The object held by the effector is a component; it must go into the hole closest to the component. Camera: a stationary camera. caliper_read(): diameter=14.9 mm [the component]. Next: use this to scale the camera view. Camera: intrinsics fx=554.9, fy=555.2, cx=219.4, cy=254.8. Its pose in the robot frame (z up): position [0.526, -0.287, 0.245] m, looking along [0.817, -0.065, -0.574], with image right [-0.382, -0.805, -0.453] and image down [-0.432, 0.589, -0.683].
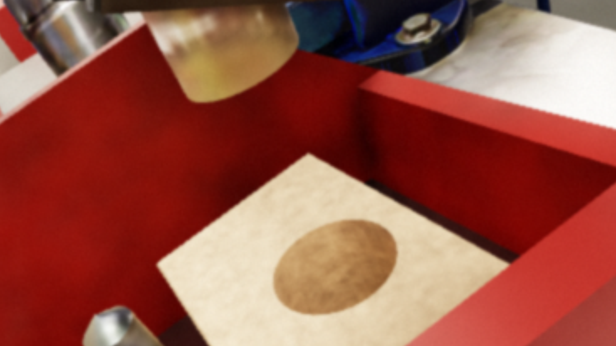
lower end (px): [240, 64]
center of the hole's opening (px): [332, 264]
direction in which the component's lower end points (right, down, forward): [0.44, 0.68, 0.59]
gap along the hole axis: 29.7 mm
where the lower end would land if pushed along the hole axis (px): [325, 237]
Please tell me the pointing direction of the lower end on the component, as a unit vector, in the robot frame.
[0.02, 0.01, -1.00]
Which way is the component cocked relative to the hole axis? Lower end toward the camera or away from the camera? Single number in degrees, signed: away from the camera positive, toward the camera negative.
1
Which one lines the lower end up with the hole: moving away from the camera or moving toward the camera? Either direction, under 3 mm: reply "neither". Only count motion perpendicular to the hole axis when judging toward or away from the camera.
toward
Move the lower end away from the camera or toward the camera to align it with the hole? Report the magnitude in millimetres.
6.2 mm toward
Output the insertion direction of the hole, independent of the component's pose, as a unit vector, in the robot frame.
[0.00, 0.00, -1.00]
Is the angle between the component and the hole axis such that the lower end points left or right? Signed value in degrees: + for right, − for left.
-1
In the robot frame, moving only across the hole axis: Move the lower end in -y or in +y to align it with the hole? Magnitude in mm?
2.6 mm +y
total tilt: 1 deg
